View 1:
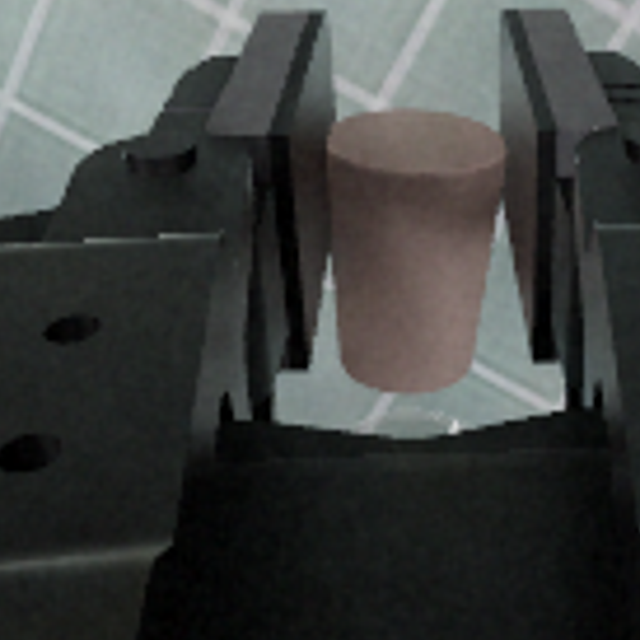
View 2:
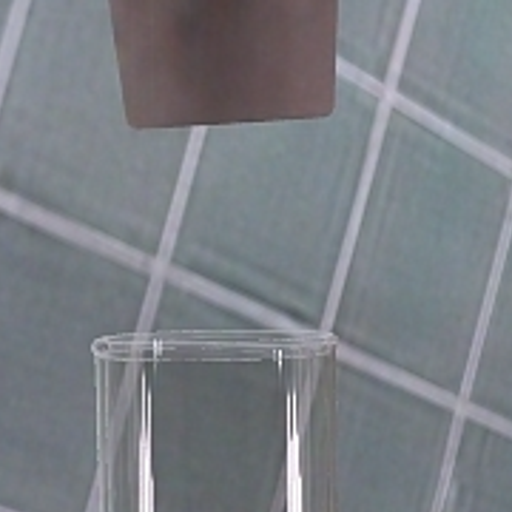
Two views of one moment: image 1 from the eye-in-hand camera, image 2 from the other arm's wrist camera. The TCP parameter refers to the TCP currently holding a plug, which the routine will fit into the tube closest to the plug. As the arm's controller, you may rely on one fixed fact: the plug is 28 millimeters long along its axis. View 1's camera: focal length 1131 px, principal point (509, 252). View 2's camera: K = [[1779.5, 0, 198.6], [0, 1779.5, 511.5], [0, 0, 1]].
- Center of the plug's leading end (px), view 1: (406, 360)
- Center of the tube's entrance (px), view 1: (421, 450)
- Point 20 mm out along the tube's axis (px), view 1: (442, 312)
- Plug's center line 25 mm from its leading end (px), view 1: (414, 160)
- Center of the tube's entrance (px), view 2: (214, 337)
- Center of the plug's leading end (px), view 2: (230, 123)
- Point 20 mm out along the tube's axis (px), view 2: (210, 77)
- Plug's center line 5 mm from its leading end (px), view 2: (226, 54)
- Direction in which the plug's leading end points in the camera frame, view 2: [0.06, 0.97, 0.22]
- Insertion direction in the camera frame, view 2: [0.02, 0.99, 0.15]
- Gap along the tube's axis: 0.0161 m
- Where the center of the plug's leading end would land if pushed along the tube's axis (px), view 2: (234, 341)
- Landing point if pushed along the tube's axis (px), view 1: (390, 472)

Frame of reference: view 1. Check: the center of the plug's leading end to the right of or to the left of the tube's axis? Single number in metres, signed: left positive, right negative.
0.0034

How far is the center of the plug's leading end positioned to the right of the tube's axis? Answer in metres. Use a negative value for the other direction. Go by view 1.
-0.0034

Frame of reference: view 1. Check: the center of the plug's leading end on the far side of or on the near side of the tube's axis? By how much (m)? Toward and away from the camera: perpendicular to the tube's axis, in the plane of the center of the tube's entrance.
Near side, 0.0054 m

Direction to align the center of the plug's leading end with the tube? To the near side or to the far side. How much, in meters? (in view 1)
Far side, 0.0054 m

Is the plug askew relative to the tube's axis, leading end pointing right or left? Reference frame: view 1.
Right

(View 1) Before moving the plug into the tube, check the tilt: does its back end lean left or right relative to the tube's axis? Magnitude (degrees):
Left, 4.6°

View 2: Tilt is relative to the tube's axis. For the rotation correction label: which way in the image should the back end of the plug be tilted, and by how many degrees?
Right, 2.4°
